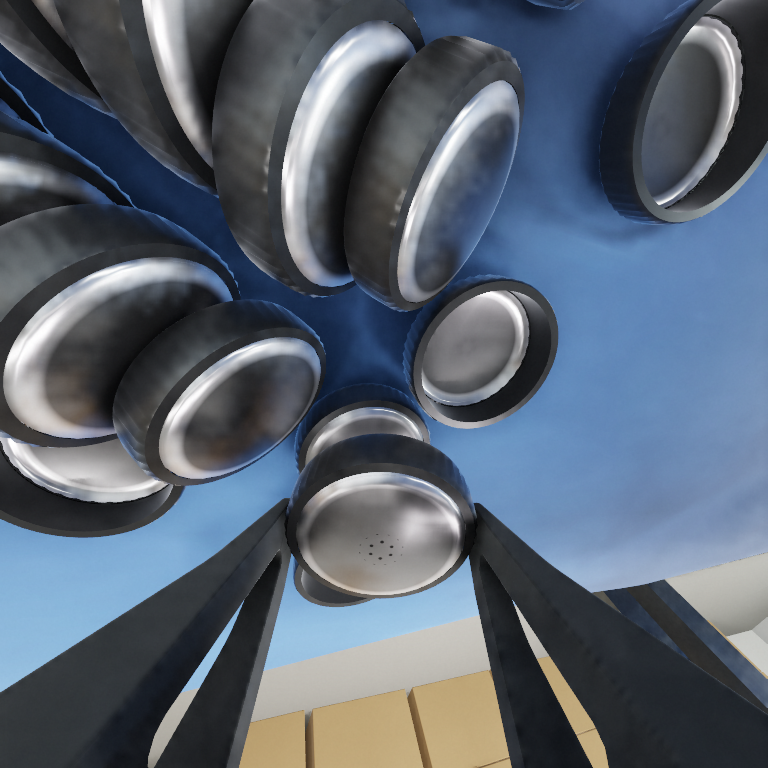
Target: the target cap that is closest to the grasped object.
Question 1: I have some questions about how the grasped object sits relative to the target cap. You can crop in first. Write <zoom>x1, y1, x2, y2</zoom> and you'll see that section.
<zoom>250, 340, 560, 650</zoom>
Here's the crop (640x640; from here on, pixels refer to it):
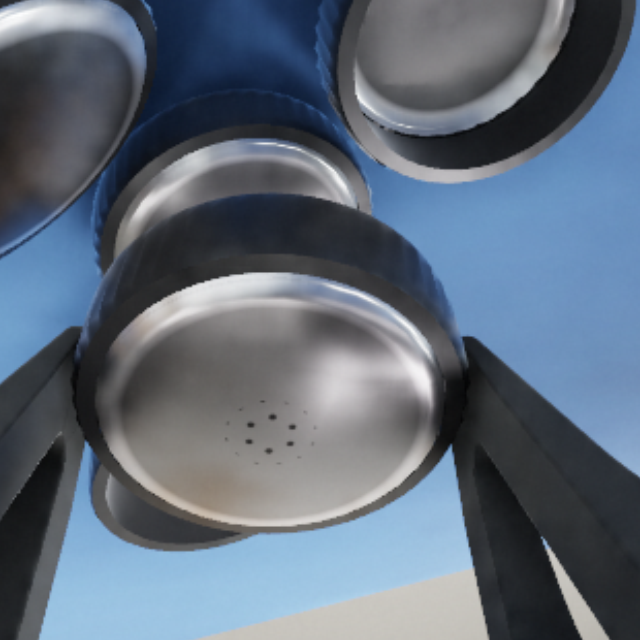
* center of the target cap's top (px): (245, 256)
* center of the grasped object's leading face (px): (270, 342)
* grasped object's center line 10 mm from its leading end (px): (270, 395)
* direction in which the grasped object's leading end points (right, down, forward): [-0.01, -0.40, 0.92]
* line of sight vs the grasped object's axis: 45°
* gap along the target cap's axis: 24.1 mm
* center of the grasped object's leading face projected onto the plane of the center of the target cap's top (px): (241, 244)

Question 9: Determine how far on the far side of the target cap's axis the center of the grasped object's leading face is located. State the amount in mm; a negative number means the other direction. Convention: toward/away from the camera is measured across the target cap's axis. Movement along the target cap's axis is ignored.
-3.2

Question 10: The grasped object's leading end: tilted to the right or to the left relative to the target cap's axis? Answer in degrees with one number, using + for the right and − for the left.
+13

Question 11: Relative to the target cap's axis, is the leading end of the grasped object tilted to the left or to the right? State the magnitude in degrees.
13° right

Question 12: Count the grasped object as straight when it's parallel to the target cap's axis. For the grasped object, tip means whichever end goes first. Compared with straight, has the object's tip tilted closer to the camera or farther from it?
Farther from the camera.

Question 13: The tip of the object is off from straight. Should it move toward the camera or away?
toward
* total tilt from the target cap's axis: 14°
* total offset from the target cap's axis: 3.2 mm
